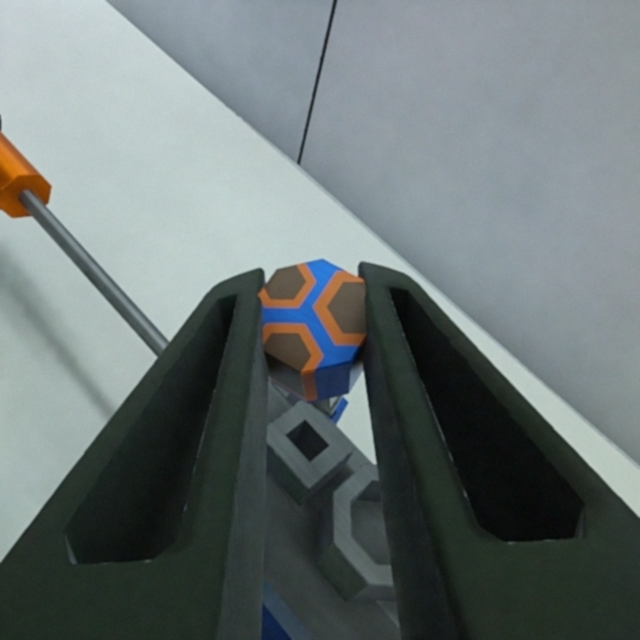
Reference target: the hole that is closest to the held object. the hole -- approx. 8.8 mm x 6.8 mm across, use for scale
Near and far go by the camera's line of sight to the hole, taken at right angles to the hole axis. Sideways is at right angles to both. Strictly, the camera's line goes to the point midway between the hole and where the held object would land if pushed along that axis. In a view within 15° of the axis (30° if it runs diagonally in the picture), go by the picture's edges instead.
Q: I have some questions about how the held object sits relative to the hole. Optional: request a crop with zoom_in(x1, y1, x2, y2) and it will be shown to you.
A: zoom_in(190, 220, 460, 490)
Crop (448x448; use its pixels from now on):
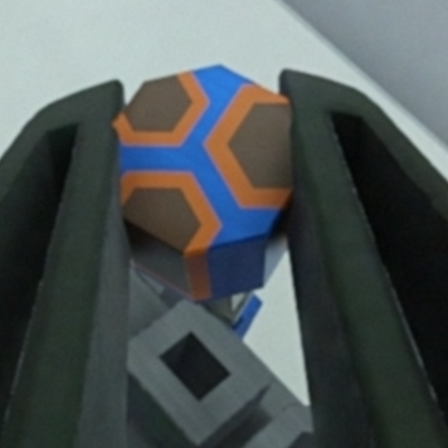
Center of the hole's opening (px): [194, 365]
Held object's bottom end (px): [217, 291]
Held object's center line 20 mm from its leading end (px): [212, 240]
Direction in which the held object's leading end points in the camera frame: [0.03, 0.39, 0.92]
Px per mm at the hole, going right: 7.0
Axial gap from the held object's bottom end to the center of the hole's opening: 22 mm
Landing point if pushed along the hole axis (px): [183, 366]
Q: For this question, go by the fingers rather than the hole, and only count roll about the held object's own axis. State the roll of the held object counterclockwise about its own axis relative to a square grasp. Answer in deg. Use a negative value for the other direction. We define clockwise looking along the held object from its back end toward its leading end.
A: -35
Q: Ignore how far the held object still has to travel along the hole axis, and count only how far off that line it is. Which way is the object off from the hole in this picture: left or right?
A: left
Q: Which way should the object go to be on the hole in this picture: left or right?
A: right
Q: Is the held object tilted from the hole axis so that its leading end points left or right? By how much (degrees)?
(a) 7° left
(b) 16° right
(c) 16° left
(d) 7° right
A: d
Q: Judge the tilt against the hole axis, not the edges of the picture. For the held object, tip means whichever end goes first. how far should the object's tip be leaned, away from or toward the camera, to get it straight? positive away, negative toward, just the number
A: -19°
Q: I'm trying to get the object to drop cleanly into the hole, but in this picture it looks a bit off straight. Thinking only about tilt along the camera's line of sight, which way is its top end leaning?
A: Toward the camera
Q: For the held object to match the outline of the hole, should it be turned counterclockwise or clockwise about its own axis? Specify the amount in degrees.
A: 15° clockwise
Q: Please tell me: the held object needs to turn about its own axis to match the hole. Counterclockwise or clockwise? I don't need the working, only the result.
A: Clockwise
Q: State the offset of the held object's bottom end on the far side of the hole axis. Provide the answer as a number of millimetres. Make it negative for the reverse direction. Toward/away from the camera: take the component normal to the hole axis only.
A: -1
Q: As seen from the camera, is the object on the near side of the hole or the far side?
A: near
